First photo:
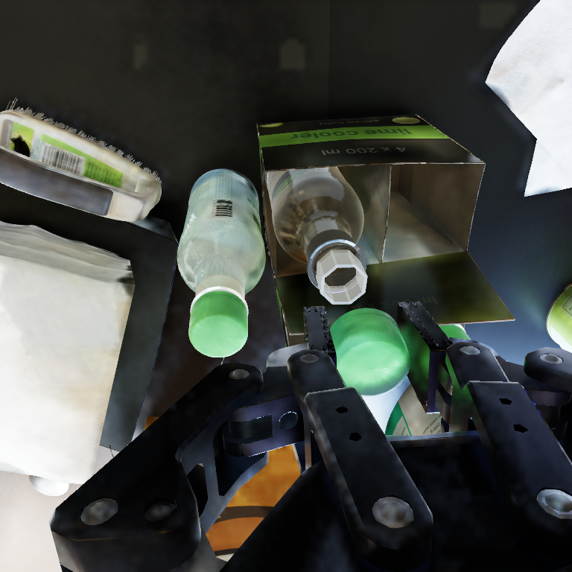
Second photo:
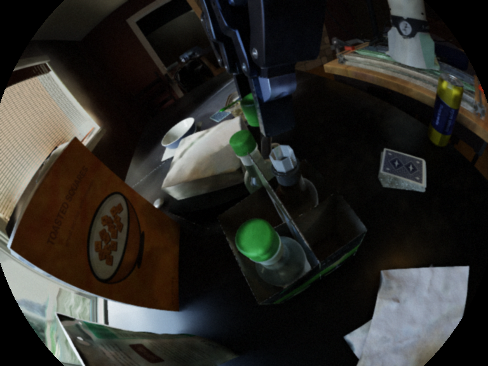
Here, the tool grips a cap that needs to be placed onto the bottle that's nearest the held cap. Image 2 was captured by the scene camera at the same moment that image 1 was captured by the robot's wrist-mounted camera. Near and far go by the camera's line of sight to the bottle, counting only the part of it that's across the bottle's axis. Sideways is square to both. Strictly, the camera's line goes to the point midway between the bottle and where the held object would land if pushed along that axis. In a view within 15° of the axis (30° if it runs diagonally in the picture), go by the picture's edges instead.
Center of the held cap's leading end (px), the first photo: (363, 339)
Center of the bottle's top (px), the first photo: (343, 285)
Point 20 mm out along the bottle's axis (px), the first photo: (354, 311)
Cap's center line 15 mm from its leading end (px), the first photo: (371, 365)
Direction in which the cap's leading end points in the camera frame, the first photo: [-0.03, -0.47, 0.88]
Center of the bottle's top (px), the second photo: (280, 153)
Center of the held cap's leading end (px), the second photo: (265, 116)
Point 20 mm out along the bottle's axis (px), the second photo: (273, 134)
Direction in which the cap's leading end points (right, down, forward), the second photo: [0.38, 0.65, 0.66]
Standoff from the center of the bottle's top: 36.5 mm
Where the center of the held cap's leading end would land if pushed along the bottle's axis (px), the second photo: (280, 153)
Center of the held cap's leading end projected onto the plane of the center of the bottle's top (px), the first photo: (342, 286)
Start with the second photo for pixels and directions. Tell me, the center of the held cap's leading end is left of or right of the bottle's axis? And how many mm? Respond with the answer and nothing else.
Left, 0.6 mm
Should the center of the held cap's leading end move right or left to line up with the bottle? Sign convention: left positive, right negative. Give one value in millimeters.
-0.6
